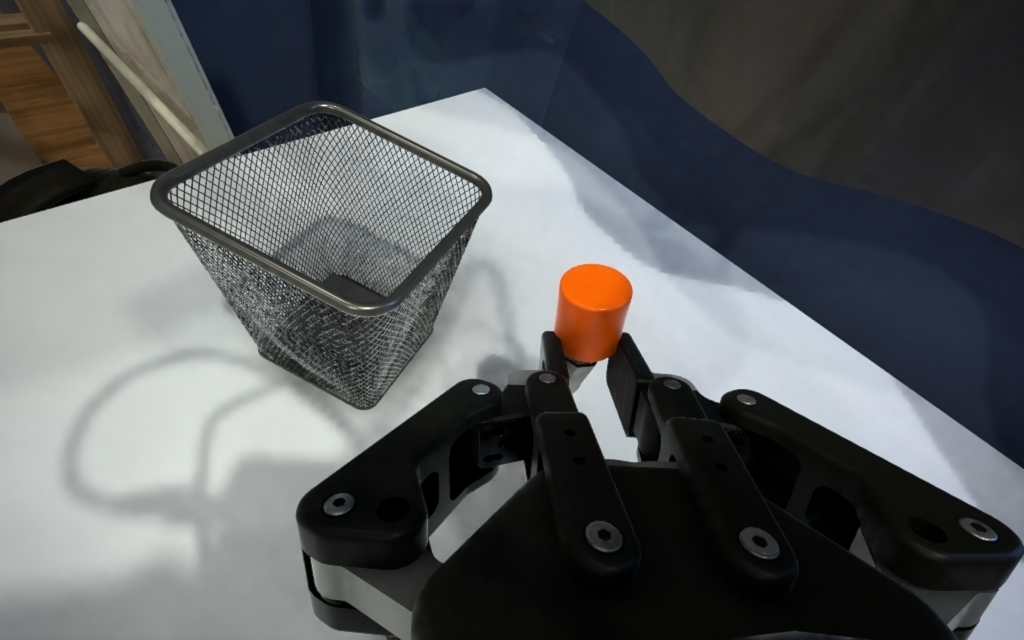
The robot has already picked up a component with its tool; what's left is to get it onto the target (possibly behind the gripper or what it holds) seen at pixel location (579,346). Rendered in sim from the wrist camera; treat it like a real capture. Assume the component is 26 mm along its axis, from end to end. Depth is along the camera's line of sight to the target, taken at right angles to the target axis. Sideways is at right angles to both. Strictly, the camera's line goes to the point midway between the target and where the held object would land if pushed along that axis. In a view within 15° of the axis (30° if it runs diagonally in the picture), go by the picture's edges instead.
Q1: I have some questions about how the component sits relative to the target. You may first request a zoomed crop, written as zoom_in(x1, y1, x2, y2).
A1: zoom_in(540, 250, 680, 390)
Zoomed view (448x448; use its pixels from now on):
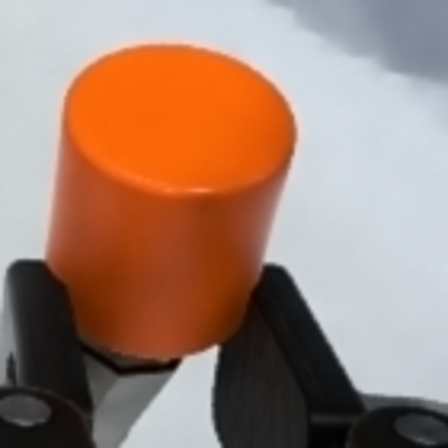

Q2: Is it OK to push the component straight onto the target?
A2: Not yet. Tilt the component's tail end 15° right, pivoting on its leading end. Then guide it straight on.

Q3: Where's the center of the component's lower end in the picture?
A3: (146, 282)

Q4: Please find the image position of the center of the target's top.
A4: (125, 309)

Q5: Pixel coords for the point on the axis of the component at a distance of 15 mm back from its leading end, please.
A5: (164, 190)

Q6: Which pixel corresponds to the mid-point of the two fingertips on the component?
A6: (137, 328)

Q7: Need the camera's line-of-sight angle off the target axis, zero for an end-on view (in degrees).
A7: 40

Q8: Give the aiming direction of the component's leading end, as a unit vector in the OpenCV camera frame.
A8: [-0.02, 0.71, 0.71]

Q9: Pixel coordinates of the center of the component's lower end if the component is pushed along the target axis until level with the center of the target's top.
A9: (127, 310)
